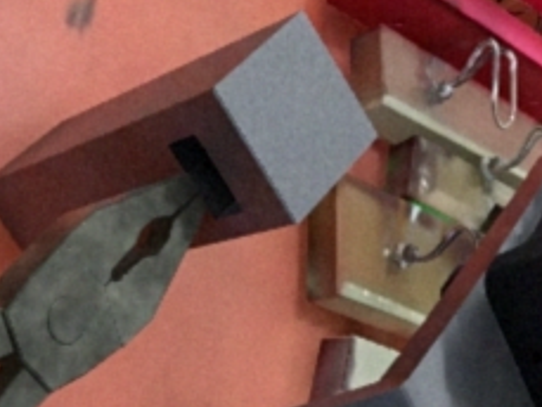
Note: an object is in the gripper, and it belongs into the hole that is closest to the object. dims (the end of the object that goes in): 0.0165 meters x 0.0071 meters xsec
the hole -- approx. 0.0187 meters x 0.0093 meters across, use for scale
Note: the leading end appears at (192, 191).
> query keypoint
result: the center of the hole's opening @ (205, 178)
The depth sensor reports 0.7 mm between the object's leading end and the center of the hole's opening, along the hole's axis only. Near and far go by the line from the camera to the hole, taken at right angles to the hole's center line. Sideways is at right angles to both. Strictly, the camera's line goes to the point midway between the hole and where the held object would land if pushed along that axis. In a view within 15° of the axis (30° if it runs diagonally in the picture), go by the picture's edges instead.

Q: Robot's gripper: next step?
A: Roll the object 8 degrees counterclockwise, as seen from its tail end. Shift the object 5 mm closer to the camera. Then push it straight in.
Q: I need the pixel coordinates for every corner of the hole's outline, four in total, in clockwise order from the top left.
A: (166, 144), (195, 133), (244, 212), (214, 220)
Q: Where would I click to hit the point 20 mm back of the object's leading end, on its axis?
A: (131, 246)
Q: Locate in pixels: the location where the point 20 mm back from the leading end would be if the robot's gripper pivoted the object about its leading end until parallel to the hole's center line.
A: (131, 247)
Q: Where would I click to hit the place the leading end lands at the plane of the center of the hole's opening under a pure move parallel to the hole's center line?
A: (194, 189)
